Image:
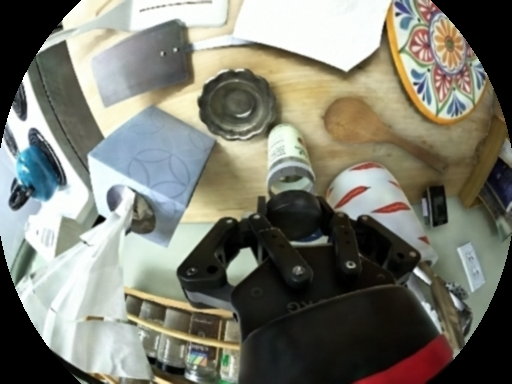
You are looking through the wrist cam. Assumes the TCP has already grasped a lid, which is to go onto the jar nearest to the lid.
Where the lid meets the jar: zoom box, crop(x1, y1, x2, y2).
crop(240, 140, 340, 240)
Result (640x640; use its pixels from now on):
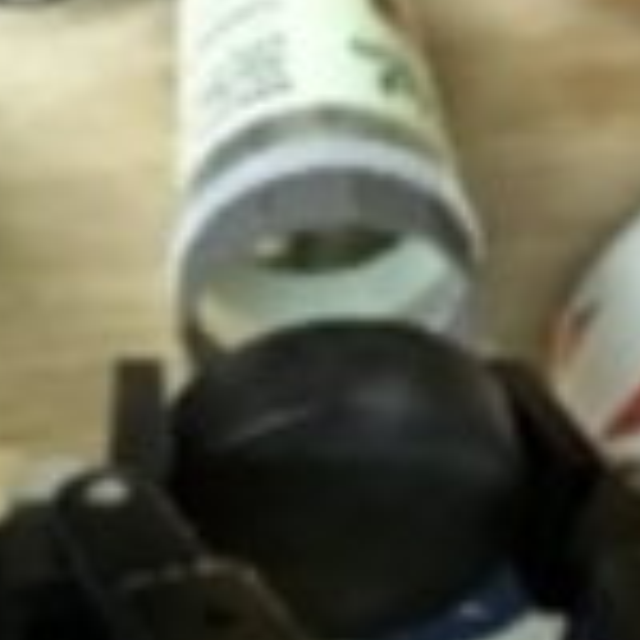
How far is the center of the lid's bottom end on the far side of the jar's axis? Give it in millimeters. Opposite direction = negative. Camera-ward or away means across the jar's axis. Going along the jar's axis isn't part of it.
8.8
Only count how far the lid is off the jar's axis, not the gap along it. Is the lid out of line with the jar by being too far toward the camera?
No
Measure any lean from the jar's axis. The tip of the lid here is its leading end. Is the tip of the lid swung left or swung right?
It's swung left.
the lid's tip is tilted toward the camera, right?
no
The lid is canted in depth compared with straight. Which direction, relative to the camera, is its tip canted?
Away from the camera
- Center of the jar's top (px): x=334, y=338
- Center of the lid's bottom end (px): x=330, y=459
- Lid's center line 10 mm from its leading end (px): x=340, y=512
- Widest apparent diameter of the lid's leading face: 361 px
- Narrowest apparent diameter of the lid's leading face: 251 px
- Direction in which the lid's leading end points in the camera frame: [0.01, -0.64, 0.77]
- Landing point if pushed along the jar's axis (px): x=323, y=381
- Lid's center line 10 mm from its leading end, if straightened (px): x=335, y=516
